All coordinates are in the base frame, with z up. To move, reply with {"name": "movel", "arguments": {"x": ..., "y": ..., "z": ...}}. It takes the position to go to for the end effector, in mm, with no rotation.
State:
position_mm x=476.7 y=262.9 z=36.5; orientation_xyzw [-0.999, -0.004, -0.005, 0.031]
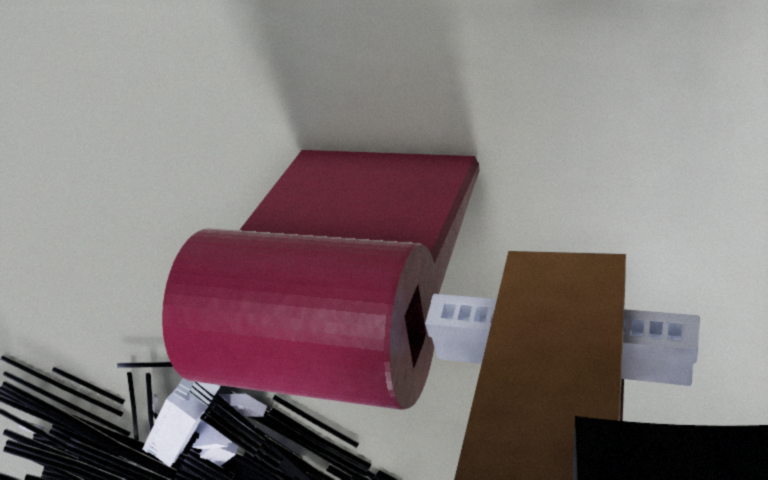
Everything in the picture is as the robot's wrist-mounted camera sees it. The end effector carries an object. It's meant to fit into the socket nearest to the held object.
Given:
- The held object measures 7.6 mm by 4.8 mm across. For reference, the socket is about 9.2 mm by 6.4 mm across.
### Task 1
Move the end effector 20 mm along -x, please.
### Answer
{"name": "movel", "arguments": {"x": 456.7, "y": 262.9, "z": 36.5}}
